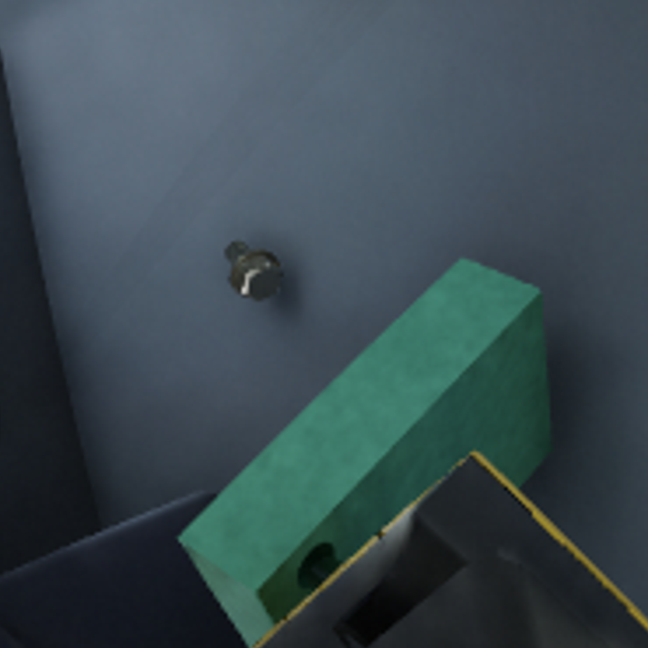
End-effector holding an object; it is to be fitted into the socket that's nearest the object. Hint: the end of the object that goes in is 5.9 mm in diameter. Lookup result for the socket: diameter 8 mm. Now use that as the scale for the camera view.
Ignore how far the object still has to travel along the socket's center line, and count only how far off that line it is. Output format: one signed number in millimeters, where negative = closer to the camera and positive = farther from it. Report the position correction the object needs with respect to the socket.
-1.8
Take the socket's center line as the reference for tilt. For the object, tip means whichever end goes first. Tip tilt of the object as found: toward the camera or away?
As found, the tip is tilted 10° away from the camera.
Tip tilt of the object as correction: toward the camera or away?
As correction, the tip should be tilted 10° toward the camera.
